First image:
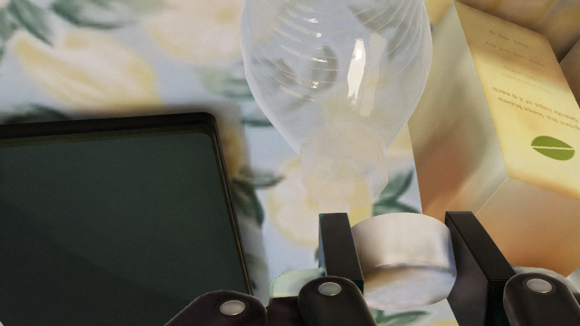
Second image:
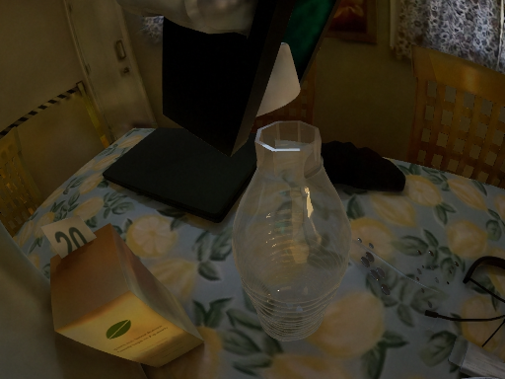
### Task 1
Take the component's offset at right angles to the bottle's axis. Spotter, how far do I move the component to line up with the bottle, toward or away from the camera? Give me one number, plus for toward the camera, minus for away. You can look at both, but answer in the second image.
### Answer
-9 mm

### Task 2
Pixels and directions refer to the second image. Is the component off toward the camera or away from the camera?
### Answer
toward the camera

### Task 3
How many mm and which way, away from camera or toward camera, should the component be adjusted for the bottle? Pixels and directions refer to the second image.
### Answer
9 mm away from the camera.

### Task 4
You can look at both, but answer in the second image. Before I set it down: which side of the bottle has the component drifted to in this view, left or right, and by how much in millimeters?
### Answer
Left, 11 millimeters

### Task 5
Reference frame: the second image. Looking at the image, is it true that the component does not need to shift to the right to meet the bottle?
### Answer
No

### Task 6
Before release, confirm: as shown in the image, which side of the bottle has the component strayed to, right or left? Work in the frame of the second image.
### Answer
Left

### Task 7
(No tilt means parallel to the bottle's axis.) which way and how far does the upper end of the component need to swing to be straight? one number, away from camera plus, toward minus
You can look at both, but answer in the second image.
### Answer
-3°

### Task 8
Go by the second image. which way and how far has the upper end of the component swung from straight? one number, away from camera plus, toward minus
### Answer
+3°

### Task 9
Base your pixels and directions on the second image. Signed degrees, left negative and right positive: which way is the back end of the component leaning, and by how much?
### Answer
-10°

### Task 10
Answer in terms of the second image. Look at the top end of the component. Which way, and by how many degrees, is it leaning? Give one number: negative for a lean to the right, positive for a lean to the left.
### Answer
+10°

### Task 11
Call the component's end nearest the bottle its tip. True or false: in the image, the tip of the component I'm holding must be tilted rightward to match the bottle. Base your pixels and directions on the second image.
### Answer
False
